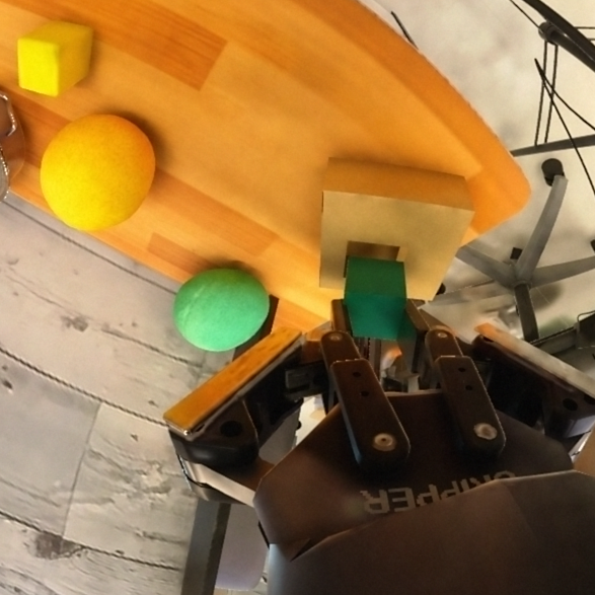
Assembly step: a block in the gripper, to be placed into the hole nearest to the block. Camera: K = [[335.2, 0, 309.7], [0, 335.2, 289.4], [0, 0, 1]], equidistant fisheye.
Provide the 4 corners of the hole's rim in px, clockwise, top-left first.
(347, 240), (408, 247), (396, 284), (342, 277)
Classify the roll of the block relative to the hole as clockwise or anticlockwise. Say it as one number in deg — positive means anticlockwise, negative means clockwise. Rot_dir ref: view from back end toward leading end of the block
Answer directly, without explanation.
+3
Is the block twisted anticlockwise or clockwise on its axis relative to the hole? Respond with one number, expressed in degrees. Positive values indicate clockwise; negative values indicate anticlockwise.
-3
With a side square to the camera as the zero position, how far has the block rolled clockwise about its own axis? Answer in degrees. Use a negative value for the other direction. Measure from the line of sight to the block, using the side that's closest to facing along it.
+5
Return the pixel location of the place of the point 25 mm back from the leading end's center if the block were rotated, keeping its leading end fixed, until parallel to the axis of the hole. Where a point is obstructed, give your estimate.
(372, 319)
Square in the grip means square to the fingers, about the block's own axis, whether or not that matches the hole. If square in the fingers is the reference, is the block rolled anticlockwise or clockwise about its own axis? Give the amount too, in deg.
0°
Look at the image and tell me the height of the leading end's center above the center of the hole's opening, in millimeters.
7.2 mm
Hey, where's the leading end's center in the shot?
(373, 280)
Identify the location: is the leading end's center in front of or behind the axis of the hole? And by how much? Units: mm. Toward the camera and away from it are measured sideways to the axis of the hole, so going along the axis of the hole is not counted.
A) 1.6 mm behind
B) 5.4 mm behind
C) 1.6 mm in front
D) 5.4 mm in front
B
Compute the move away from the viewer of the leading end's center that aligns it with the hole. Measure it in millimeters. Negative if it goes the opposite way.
-5.4
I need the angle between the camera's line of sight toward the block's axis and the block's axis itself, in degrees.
38°
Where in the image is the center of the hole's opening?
(373, 263)
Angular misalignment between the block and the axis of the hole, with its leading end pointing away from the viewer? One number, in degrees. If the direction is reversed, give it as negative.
+15
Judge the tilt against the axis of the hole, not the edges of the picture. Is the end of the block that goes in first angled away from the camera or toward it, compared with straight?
away
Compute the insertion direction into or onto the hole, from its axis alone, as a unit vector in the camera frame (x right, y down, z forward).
[0.14, -0.81, 0.57]
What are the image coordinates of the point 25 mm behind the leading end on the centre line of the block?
(372, 311)
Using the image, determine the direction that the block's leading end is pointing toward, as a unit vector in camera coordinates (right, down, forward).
[0.17, -0.64, 0.75]
